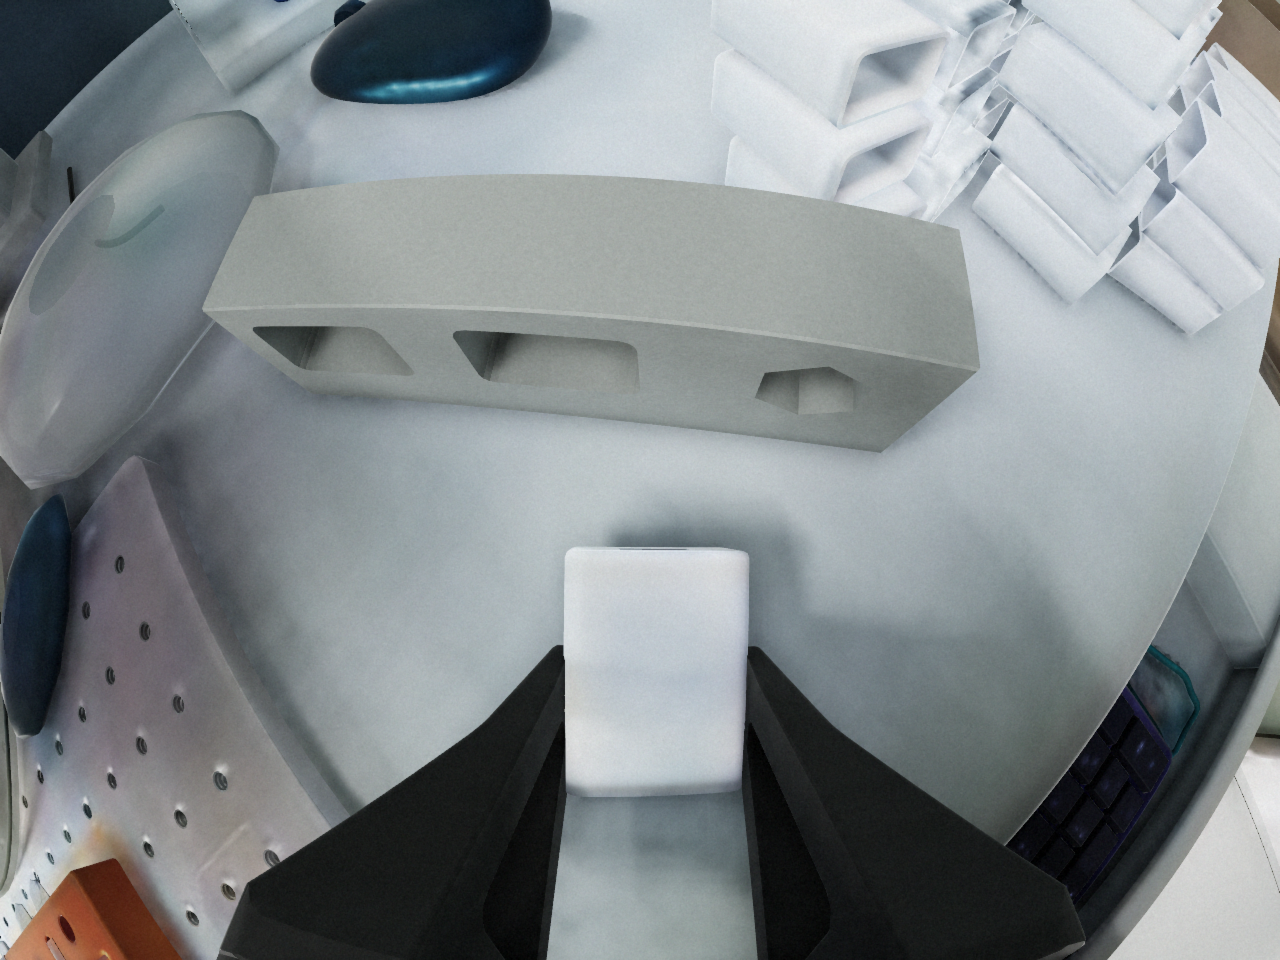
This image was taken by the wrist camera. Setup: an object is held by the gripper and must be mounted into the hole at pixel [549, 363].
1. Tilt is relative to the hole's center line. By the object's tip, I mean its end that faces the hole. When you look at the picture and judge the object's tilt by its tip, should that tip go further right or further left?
The tip should go further right.
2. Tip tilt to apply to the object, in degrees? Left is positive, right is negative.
-8°
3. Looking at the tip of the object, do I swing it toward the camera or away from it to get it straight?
Away
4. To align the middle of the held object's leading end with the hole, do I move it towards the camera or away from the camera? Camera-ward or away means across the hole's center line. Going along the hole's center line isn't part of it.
Towards
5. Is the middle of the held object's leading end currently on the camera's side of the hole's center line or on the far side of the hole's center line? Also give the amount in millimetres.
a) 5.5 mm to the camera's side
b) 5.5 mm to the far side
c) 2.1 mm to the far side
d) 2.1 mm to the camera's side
b
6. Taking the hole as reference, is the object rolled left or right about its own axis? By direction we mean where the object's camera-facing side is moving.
Right
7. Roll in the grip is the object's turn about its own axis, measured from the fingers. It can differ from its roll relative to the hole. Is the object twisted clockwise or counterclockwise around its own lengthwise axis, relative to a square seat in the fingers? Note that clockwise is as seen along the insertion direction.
Clockwise
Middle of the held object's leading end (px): (654, 549)
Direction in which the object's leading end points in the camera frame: [0.01, -1.00, 0.08]
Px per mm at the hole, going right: 5.0
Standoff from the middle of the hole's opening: 32.2 mm
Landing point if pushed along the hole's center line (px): (673, 393)
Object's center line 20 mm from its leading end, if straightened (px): (640, 652)
